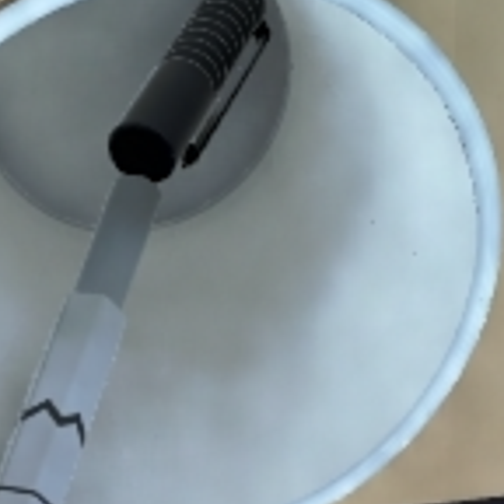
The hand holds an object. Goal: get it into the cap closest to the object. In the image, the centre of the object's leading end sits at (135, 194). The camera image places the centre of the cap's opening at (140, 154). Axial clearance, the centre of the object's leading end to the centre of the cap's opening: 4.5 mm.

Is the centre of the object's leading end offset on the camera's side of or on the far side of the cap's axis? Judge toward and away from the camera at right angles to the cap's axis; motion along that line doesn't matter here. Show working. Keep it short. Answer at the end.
Leading end at (135, 194), cap at (140, 154)
Gap along the axis ≈ 4.5 mm
Pushed straight in, it lands at (146, 178)
Its miss has a component of 17.0 px away from the camera
Scale that way ≈ 4.47 px/mm
Offset = 17.0 / 4.47 = 3.8 mm
Answer: Far side
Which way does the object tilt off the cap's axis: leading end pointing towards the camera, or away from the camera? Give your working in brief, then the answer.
If it were straight, the object would be seen about 45° from end-on
It's seen about 47° from end-on
Its back end leans 47 - 45 = 2° away from the camera, so its leading end points towards the camera
Answer: Towards
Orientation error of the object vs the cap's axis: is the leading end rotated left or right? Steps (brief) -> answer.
Leading end at (135, 194)
50 mm back along its center line: (51, 429)
If it were straight, that would be at (8, 399)
The difference has a component of 51.7 px right
At about 6.5 px/mm, that's 51.7 / 6.5 = 8.0 mm
Its back end leans asin(8.0 / 50) = 9° that way, so its leading end points left
Answer: Left
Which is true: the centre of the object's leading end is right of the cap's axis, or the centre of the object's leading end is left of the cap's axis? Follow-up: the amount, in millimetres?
Right, 2.9 mm
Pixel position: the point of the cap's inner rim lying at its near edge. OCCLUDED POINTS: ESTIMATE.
(153, 133)
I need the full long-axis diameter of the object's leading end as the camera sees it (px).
53 px
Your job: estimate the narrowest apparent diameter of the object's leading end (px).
37 px
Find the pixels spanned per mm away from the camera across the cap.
4.5
